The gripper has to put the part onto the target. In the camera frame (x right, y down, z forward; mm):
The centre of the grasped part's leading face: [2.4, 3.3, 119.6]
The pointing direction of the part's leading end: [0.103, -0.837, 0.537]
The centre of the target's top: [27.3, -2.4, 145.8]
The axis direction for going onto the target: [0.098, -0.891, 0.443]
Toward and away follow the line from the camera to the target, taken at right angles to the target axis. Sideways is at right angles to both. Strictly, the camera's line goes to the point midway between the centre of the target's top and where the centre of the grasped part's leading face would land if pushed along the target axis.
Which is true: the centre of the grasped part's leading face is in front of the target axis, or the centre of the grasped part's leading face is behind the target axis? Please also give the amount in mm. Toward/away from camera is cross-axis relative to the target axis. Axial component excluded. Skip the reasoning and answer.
in front, 22.6 mm
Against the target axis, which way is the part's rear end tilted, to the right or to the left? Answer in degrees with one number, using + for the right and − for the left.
0
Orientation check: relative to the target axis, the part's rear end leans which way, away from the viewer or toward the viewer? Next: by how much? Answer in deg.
toward, 6 degrees
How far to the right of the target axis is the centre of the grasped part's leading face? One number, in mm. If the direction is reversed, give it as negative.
-21.6
